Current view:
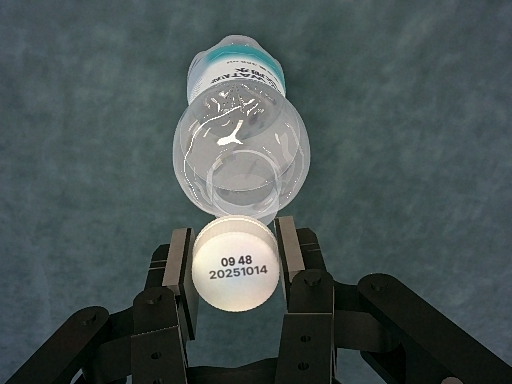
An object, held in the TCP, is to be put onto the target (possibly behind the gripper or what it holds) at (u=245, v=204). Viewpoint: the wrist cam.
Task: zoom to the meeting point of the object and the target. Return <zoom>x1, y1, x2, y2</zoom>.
<zoom>130, 120, 320, 310</zoom>
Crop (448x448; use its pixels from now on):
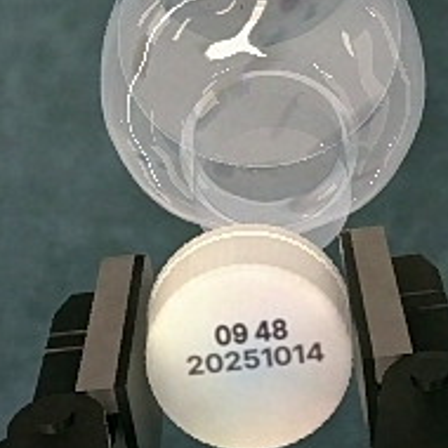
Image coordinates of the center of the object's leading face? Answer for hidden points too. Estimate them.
[250, 318]
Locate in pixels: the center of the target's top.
[272, 198]
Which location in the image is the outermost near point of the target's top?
[268, 126]
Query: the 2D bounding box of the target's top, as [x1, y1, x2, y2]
[194, 127, 351, 265]
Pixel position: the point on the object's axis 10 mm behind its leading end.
[249, 347]
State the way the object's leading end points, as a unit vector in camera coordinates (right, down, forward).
[-0.03, -0.31, 0.95]
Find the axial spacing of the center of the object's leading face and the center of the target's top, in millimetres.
17.7
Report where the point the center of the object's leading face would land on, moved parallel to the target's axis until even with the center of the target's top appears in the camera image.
[247, 257]
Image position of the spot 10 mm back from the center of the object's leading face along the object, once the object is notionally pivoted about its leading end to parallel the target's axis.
[251, 358]
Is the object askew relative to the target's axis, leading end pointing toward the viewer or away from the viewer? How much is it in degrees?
10° away
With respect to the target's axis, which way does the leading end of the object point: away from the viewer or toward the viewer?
away
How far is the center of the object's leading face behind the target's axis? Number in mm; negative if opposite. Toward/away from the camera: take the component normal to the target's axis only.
10.5
